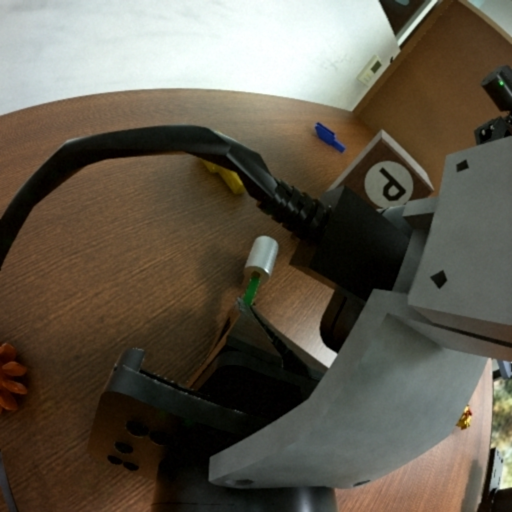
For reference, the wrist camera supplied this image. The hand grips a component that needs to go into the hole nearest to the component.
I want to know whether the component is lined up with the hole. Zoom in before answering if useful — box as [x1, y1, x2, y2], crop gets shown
[210, 220, 310, 320]
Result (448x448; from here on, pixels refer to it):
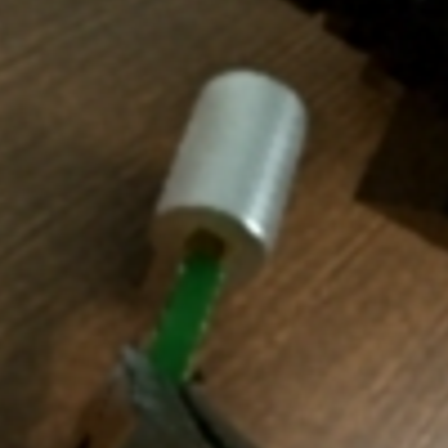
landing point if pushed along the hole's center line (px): (205, 260)
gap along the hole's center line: 0 mm
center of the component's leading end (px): (204, 261)
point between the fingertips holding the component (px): (152, 405)
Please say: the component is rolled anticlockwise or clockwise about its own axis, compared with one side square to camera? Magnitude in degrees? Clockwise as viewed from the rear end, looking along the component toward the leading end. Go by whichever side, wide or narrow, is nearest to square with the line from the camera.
Can't tell exactly from this view: somewhere between 8° clockwise and 33° anticlockwise. I'd look again from closer, or from another side.
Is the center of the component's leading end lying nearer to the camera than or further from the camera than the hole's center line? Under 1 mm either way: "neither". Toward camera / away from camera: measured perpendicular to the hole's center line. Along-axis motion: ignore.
further
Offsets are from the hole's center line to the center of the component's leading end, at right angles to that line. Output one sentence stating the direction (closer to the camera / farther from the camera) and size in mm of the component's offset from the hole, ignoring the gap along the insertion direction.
The component is 3 mm farther from the camera.
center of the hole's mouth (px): (208, 246)
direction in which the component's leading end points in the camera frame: [0.29, -0.74, 0.61]
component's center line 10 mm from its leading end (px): (184, 315)
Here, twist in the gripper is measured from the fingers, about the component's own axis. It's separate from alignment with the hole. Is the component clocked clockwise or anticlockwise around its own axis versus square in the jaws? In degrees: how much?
Hard to tell from this view: somewhere between 6° anticlockwise and 47° anticlockwise. A closer look or another angle would help.
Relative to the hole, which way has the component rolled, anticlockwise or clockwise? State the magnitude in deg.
Can't tell exactly from this view: somewhere between 25° clockwise and 17° anticlockwise. A closer look or another angle would help.
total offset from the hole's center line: 3 mm
